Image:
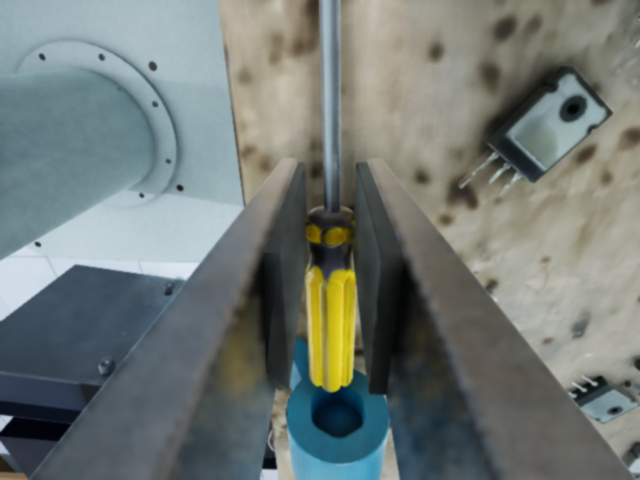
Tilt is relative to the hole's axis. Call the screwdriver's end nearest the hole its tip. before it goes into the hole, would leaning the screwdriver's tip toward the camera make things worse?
yes
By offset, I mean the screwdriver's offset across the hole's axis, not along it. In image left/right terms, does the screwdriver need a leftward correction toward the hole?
No
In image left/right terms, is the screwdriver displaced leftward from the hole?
Yes
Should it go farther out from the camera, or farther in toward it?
Farther in toward the camera, 10.9 mm.
